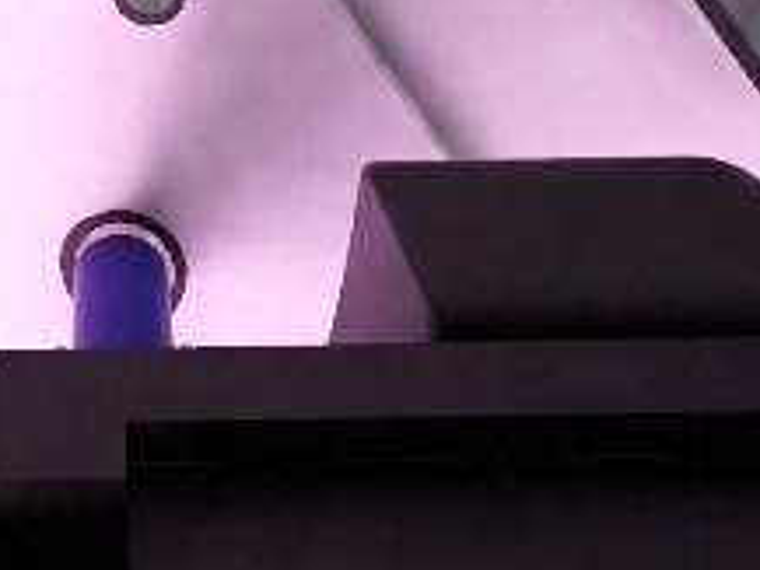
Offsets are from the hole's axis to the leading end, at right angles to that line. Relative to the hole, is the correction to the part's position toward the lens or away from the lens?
Away from the lens
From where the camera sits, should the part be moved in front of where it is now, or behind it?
behind
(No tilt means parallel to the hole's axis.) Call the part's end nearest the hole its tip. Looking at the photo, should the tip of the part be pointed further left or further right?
It should be pointed further right.
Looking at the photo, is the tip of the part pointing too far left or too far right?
It's pointing too far left.
